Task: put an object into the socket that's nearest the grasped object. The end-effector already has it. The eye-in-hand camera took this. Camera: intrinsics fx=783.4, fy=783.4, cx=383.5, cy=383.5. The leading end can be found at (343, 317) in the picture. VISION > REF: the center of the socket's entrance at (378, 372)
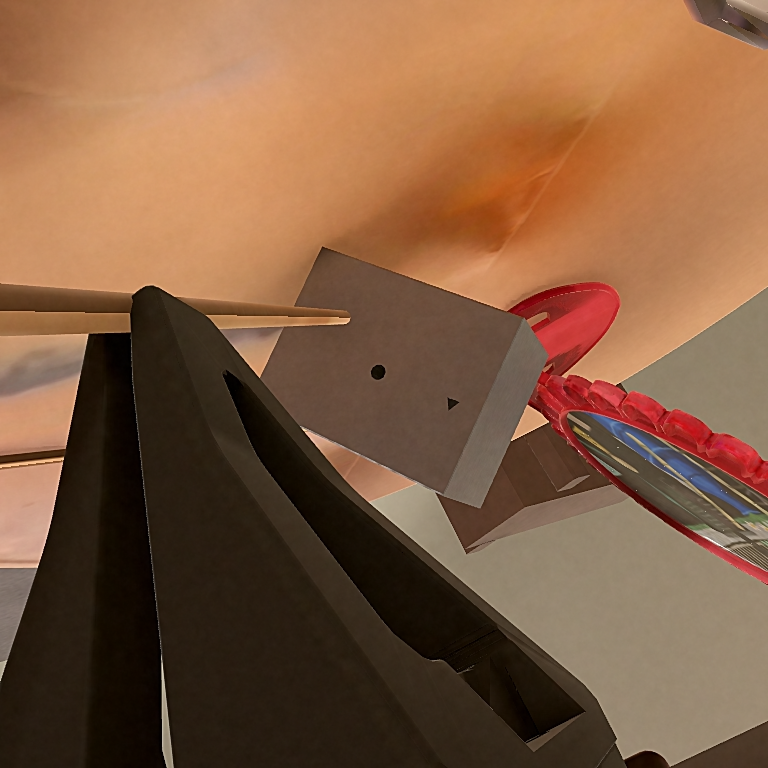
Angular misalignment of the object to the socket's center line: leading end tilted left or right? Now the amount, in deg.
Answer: 10 degrees left

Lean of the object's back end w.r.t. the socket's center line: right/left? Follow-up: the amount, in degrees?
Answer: 10 degrees right

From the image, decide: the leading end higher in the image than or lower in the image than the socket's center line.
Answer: Higher

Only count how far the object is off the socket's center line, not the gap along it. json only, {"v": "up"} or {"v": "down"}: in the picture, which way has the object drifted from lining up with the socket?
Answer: {"v": "up"}

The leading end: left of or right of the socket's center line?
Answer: Right

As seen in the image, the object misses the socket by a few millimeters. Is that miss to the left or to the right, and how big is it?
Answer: To the right, 2 mm

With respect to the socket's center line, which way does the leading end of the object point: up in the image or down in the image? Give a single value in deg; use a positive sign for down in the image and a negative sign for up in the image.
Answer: -18

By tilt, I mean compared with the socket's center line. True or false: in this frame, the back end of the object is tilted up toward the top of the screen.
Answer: False
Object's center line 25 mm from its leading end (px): (321, 316)
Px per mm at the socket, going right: 2.9
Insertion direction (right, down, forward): [0.36, 0.23, 0.90]
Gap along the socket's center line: 32 mm
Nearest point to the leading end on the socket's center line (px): (336, 344)
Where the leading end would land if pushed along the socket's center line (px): (384, 347)
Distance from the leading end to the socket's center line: 8 mm
